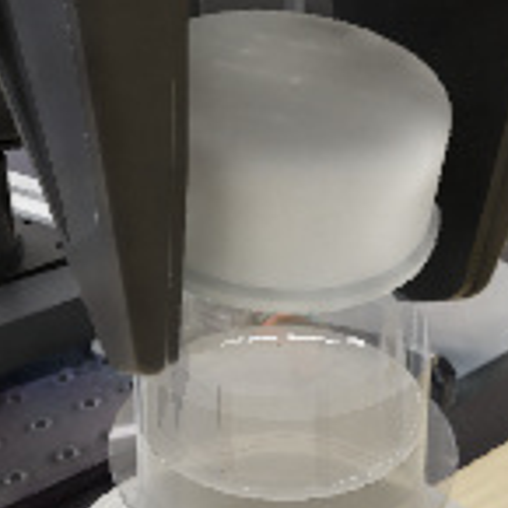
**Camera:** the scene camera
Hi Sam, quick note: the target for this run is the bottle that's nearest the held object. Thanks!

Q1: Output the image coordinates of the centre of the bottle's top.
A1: (279, 325)
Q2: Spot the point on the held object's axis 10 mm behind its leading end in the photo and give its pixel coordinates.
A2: (282, 101)
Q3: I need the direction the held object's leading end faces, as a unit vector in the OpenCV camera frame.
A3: [-0.06, 0.81, 0.58]
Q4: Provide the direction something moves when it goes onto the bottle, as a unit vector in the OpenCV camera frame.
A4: [0.04, 0.92, 0.38]
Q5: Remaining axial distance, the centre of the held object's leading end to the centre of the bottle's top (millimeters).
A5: 8.9 mm
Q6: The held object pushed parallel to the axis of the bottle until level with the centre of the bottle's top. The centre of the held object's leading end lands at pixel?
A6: (270, 290)
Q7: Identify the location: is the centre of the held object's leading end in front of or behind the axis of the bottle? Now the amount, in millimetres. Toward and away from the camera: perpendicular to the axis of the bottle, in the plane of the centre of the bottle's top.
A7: 6.0 mm behind
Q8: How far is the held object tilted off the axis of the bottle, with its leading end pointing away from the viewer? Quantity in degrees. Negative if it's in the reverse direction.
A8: 13
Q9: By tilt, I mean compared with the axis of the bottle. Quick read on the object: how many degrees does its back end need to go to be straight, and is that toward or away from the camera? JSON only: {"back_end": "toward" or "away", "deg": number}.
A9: {"back_end": "away", "deg": 13}
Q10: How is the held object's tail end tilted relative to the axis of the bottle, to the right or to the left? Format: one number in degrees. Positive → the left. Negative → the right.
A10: -6
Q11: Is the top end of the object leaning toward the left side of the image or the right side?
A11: Right side
